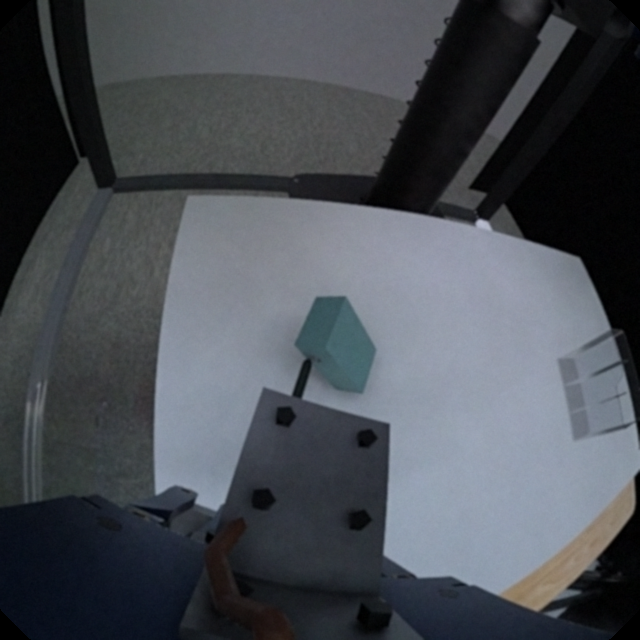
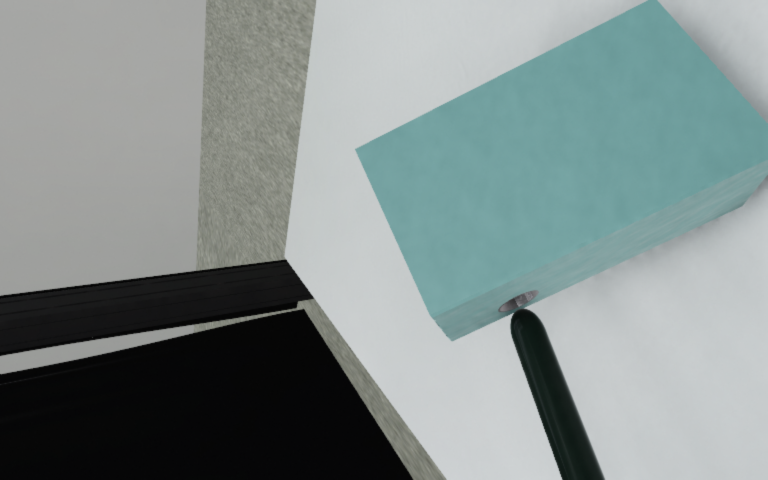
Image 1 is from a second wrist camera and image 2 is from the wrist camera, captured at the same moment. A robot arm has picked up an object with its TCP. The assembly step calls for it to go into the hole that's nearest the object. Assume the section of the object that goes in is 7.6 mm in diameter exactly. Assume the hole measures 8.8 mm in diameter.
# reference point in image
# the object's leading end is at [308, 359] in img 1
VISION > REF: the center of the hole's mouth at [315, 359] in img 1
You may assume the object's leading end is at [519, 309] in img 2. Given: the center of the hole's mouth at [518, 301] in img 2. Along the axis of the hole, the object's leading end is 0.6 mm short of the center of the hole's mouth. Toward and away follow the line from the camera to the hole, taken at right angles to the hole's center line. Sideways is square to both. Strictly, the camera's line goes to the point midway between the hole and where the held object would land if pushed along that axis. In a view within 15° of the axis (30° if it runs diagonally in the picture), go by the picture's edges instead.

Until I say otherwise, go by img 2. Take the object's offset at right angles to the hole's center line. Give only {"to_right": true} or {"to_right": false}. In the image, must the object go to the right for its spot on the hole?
{"to_right": true}
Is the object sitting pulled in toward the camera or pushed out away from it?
Pushed out away from the camera, 5 mm.
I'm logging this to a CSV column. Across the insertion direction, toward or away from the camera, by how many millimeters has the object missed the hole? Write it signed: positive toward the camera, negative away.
-5
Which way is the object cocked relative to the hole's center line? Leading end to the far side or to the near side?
far side
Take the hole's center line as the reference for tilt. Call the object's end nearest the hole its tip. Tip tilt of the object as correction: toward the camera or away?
As correction, the tip should be tilted 12.0° toward the camera.
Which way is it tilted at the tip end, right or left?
right
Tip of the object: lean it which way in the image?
Left
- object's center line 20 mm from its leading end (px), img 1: [301, 382]
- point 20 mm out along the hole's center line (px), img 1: [304, 384]
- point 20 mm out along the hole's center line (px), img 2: [564, 387]
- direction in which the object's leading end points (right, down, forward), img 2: [-0.19, -0.79, 0.58]
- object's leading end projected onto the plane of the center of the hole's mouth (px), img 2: [518, 307]
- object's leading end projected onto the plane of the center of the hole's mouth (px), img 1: [309, 358]
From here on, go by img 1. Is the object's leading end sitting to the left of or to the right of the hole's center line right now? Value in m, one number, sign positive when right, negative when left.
-0.004
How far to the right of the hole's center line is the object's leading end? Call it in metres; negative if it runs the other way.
-0.004
